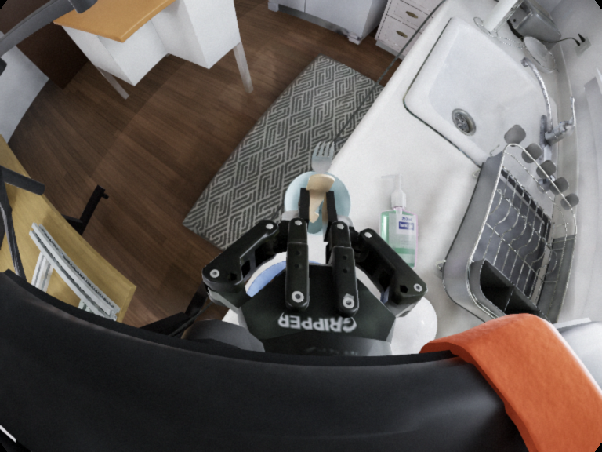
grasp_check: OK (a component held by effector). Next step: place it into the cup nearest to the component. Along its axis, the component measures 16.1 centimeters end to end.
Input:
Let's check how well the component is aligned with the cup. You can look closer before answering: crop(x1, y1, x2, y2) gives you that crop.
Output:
crop(230, 150, 390, 310)
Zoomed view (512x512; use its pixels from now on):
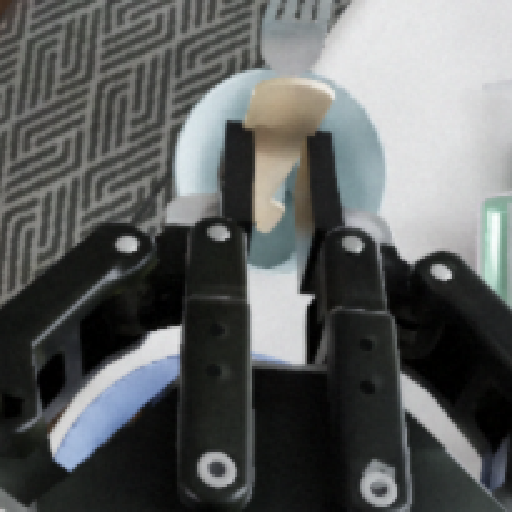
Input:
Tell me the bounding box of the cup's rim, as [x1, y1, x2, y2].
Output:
[179, 71, 383, 270]
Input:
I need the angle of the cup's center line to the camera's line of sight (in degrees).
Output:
16 degrees
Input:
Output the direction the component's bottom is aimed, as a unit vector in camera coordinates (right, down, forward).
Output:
[-0.07, 0.17, 0.98]
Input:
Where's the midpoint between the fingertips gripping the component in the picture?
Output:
(272, 156)
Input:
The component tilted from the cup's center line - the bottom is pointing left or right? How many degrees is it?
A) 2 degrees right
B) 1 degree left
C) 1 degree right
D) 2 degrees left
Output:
D
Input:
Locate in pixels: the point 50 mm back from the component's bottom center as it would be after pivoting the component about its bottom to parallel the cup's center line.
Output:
(243, 201)
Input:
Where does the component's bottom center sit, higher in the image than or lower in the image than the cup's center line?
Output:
Lower
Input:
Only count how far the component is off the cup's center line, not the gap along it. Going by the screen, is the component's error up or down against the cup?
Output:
The error is down on the screen.
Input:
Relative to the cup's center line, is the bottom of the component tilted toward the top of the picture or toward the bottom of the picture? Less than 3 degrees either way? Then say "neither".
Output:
neither
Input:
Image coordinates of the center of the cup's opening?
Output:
(282, 167)
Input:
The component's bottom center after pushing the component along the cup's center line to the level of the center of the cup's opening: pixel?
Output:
(235, 229)
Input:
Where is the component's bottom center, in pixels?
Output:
(235, 227)
